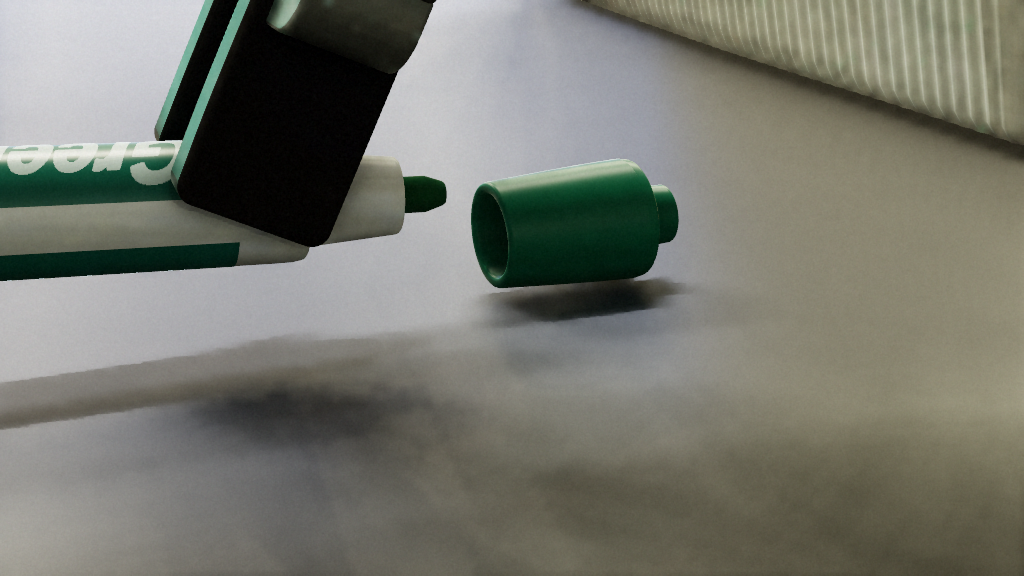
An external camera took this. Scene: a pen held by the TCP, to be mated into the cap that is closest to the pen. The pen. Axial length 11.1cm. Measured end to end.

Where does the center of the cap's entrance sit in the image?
(490, 235)
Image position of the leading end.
(444, 192)
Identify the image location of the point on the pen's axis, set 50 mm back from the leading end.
(88, 209)
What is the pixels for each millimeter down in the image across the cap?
6.8
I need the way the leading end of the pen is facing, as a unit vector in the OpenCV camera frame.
[0.96, -0.06, 0.28]
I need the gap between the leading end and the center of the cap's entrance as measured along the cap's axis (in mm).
8.4 mm
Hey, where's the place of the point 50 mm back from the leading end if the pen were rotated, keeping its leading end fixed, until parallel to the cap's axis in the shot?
(95, 241)
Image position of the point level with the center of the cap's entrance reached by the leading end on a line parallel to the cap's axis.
(499, 185)
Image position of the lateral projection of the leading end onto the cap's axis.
(437, 243)
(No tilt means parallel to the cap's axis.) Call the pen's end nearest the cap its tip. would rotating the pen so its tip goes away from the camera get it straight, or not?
yes
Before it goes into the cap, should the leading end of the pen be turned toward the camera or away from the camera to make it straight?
away
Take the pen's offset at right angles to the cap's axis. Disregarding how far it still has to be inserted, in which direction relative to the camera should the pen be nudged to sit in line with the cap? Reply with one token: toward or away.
away
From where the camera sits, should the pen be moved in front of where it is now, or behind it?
behind
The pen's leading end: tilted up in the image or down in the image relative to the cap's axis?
Down
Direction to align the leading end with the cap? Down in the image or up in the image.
Down
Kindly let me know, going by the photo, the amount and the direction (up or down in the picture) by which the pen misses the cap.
Up, 7.0 mm
